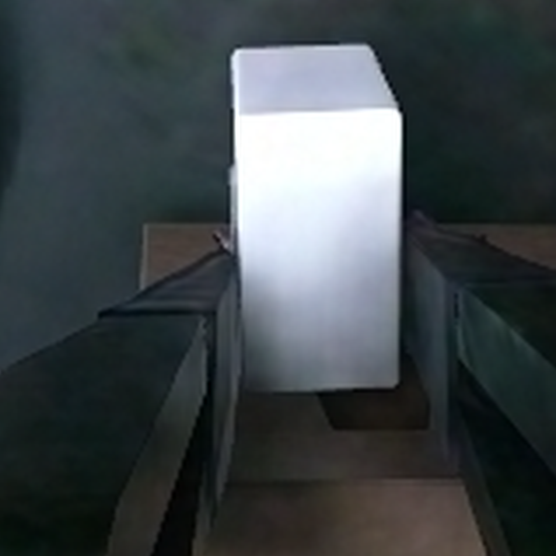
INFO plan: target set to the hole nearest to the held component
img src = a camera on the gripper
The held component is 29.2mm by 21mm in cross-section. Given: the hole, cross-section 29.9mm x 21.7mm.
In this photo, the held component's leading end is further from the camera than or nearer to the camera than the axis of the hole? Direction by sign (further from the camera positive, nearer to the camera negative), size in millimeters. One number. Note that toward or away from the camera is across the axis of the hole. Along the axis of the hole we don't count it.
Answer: -1.4

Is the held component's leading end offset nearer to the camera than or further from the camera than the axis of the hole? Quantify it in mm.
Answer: 1.4 mm nearer

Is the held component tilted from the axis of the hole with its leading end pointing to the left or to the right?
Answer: Right

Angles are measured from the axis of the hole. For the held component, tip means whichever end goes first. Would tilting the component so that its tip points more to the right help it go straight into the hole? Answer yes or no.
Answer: no

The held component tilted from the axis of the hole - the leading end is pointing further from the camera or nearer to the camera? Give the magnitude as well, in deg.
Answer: 3° further

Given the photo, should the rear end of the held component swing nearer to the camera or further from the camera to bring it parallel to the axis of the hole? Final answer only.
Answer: Further

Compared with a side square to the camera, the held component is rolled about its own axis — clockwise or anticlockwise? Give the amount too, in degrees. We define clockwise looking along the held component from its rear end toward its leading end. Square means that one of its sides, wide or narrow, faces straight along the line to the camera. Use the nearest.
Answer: 4° anticlockwise

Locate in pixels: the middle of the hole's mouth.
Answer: (389, 369)

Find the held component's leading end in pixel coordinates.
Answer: (313, 332)

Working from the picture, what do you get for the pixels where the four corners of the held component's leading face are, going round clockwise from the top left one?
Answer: (240, 284), (370, 279), (400, 390), (244, 397)

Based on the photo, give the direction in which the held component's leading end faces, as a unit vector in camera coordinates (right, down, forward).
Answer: [0.03, 0.96, 0.28]

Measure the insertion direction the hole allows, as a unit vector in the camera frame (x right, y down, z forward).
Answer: [-0.04, 0.97, 0.24]

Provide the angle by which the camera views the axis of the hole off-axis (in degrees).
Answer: 61

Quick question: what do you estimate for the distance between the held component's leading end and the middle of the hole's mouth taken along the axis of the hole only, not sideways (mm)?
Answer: 5.2

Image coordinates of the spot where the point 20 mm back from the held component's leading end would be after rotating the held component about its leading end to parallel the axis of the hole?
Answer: (320, 194)
